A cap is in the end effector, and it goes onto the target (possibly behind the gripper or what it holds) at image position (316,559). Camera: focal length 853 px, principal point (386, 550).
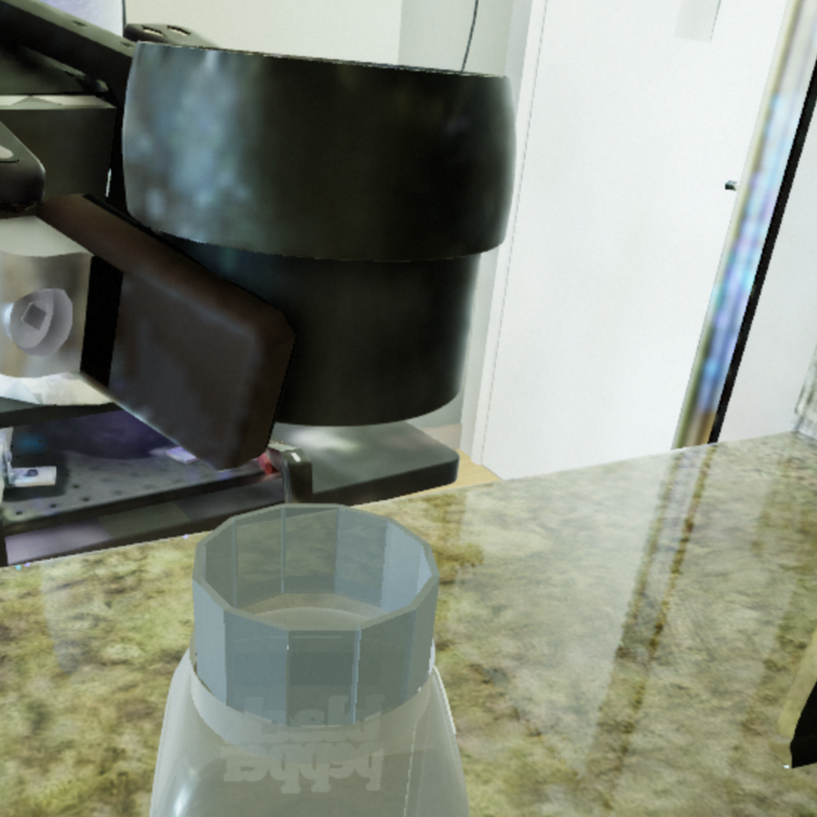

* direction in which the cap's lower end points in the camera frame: [-0.08, 0.86, 0.50]
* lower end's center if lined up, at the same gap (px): (323, 388)
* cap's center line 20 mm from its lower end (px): (318, 236)
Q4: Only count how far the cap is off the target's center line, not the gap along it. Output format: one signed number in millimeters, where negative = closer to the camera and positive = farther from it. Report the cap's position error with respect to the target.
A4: 7.6
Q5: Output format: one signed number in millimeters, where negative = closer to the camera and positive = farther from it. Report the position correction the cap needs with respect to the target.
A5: -7.6
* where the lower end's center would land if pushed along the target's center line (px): (308, 536)
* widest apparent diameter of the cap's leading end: 304 px
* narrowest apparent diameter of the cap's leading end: 99 px
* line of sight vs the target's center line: 58.6°
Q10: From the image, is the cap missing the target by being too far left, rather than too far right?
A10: Yes
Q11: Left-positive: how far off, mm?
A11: 1.6 mm
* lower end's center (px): (312, 370)
